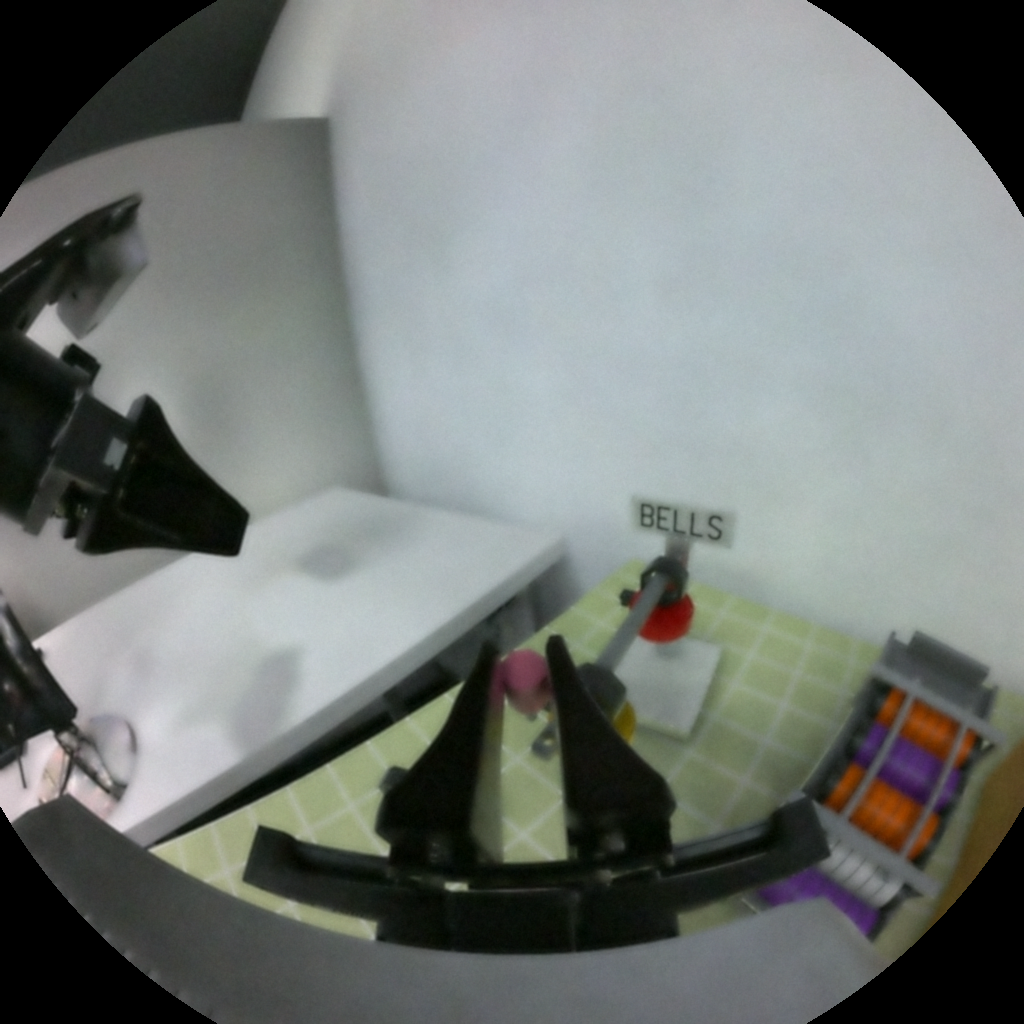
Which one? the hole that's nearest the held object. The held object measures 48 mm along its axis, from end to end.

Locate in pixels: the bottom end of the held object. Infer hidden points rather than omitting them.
(532, 719)
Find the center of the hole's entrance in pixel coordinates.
(548, 738)
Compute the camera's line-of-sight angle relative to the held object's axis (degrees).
21
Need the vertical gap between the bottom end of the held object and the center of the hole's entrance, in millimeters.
2.7
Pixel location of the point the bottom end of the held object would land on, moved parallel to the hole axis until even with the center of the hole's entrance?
(532, 723)
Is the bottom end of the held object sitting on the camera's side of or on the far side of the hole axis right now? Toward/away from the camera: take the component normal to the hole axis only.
far side
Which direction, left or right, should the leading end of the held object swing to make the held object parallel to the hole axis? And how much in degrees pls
0°
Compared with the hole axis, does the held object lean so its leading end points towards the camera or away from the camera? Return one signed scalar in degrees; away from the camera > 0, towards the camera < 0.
15
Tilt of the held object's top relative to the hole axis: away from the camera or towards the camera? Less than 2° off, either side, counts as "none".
towards
